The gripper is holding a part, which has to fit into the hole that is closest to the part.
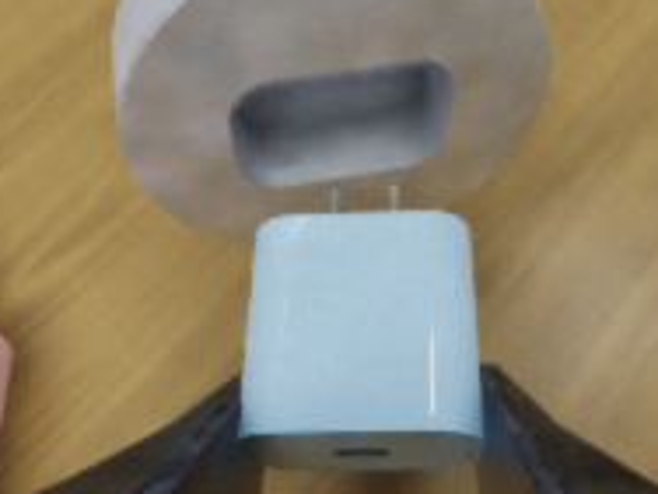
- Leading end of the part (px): [365, 184]
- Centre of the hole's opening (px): [344, 129]
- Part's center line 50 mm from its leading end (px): [362, 407]
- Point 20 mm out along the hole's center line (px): [364, 202]
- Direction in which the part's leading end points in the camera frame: [0.01, -0.88, 0.48]
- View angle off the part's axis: 55°
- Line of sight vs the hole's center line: 49°
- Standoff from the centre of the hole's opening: 10.2 mm
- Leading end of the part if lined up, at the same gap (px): [354, 164]
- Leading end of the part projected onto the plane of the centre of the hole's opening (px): [355, 149]
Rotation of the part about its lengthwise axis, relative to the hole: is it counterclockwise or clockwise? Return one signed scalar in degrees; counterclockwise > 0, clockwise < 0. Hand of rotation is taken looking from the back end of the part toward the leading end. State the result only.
6
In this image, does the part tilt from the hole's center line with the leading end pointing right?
Yes
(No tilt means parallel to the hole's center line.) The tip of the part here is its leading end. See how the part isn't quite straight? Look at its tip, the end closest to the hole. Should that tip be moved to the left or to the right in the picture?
Left
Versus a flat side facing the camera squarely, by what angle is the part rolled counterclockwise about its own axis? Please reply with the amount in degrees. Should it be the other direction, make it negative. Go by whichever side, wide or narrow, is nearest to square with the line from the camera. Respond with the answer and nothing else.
5
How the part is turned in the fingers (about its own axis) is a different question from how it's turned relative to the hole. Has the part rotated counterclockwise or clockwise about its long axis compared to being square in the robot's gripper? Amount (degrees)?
Counterclockwise, 2°
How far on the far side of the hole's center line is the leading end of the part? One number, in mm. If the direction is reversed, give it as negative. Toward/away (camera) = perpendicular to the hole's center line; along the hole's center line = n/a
7.7
